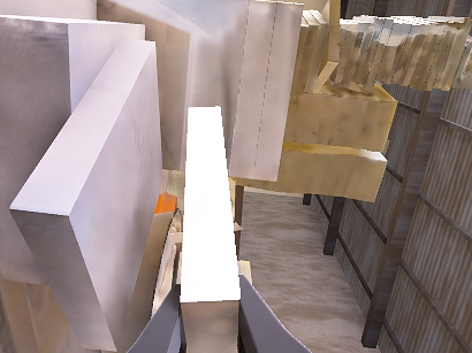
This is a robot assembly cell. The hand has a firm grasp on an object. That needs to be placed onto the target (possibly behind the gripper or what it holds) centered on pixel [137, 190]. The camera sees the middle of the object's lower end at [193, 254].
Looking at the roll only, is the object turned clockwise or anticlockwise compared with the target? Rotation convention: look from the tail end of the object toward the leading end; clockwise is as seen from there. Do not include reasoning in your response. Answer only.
clockwise
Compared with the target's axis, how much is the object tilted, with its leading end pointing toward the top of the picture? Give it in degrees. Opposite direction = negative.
-9
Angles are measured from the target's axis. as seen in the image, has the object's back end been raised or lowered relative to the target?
it's been raised.
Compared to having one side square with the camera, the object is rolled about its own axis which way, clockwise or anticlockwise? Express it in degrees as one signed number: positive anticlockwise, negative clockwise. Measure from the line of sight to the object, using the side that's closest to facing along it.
-35
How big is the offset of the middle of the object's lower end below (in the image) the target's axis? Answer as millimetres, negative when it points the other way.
24.4
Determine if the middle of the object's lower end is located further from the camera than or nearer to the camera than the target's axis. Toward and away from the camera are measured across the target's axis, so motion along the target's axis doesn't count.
further
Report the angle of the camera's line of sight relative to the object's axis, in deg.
87 degrees
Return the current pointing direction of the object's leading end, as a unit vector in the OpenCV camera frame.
[-1.00, 0.04, 0.01]
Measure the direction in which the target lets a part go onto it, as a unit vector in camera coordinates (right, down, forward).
[-0.99, -0.11, 0.05]
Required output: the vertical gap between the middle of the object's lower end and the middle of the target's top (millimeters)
27.4 mm
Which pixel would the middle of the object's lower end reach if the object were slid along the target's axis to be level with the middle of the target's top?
[132, 246]
